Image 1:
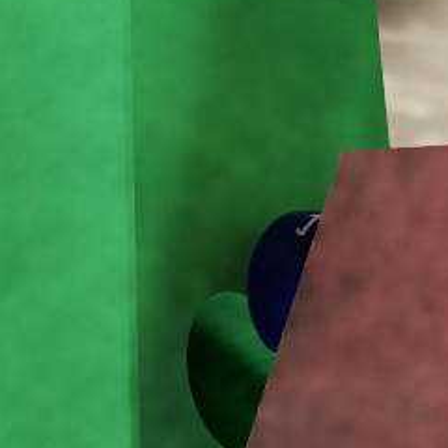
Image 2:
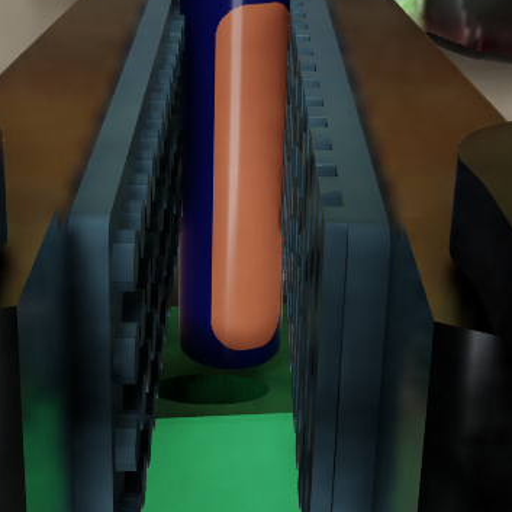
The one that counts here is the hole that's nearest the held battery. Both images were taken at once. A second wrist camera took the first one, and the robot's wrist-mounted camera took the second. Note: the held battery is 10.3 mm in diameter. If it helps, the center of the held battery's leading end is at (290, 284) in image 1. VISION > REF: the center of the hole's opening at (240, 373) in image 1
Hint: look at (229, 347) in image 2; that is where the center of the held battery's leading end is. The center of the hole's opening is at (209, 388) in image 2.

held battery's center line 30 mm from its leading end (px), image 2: (235, 54)
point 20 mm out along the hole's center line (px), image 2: (210, 178)
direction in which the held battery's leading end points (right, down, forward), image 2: [0.00, 0.93, 0.37]
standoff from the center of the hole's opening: 2.5 mm
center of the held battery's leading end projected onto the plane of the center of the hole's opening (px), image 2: (229, 372)
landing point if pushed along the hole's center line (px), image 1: (264, 293)
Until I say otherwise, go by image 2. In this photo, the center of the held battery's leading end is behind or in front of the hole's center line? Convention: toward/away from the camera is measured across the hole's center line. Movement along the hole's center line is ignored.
behind
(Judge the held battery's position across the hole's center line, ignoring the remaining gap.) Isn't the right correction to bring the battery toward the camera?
Yes
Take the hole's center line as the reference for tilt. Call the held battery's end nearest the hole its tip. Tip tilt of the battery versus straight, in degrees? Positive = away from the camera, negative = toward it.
+15.4°
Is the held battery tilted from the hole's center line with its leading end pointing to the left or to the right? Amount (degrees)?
left, 0.8°
